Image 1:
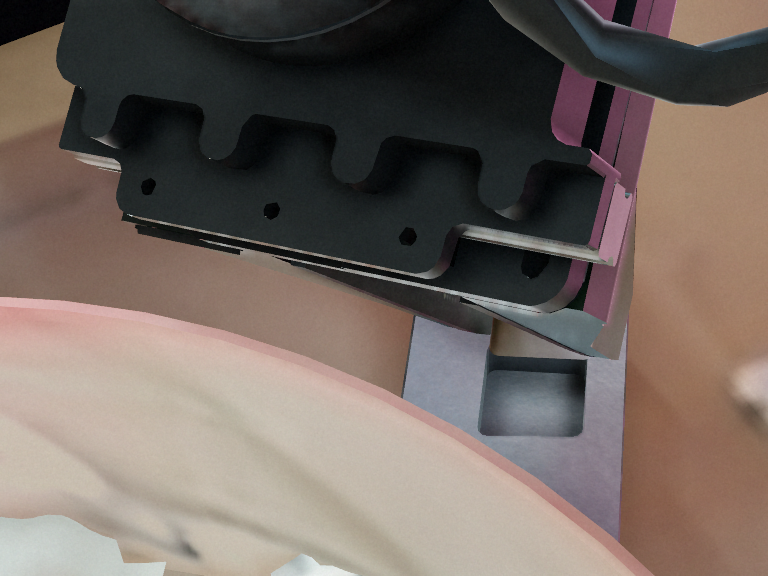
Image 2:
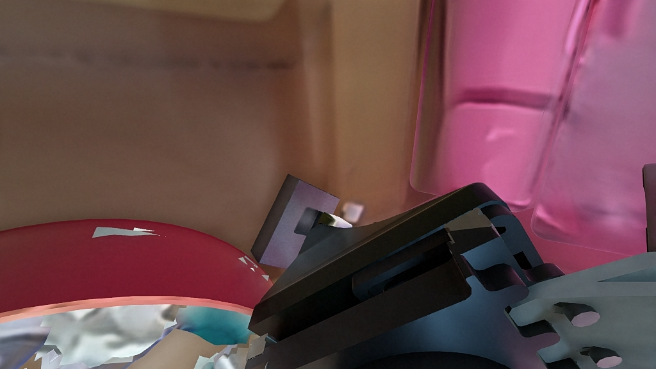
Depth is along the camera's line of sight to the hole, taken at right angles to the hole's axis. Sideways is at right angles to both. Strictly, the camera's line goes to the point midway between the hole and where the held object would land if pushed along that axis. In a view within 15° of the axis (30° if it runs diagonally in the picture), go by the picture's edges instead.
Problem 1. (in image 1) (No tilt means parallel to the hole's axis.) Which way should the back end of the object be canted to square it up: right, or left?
It should be canted left.
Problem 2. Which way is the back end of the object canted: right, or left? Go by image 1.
It's canted right.
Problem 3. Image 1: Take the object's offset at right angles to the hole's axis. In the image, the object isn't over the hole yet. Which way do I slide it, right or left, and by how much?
Left, 1.5 mm
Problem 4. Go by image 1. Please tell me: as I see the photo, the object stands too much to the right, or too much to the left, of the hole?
Too much to the right
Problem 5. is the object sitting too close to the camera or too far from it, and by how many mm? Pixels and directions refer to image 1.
too far from the camera, 3.6 mm
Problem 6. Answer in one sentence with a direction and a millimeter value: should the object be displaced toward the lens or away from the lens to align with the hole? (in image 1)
It should be displaced 3.6 mm toward the lens.
